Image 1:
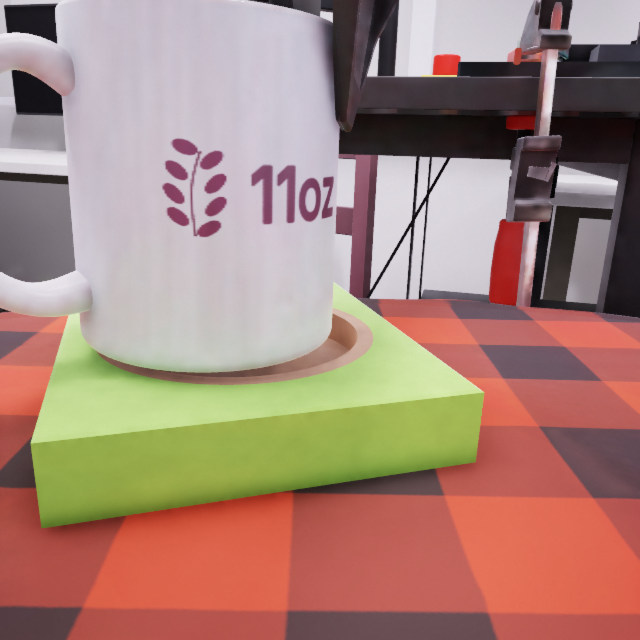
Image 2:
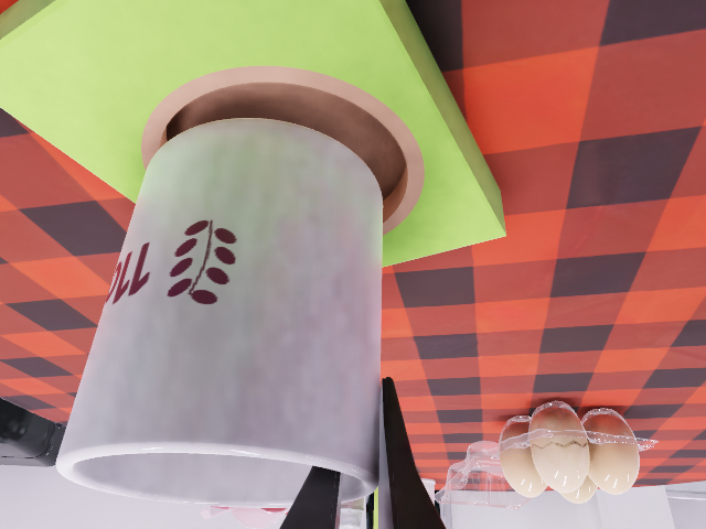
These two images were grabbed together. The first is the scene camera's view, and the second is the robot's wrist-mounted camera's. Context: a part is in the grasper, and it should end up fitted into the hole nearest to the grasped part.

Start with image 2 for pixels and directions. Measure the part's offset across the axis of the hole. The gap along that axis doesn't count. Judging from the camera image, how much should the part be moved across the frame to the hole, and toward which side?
5 mm toward the right
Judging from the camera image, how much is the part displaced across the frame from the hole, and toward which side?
5 mm toward the left
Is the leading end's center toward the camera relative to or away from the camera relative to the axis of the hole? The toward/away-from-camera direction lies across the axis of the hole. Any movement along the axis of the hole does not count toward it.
Away
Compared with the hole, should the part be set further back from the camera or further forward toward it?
Further forward
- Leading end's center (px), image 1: (211, 330)
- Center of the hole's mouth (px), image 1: (238, 331)
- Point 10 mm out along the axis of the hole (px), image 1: (237, 304)
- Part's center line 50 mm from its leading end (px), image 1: (210, 182)
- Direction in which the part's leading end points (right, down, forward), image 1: [-0.05, 0.95, 0.31]
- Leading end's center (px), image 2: (267, 199)
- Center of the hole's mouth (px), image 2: (284, 180)
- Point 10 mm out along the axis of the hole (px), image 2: (281, 203)
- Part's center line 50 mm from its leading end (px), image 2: (249, 326)
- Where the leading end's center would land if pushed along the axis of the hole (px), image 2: (267, 194)
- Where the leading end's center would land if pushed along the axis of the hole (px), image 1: (211, 336)
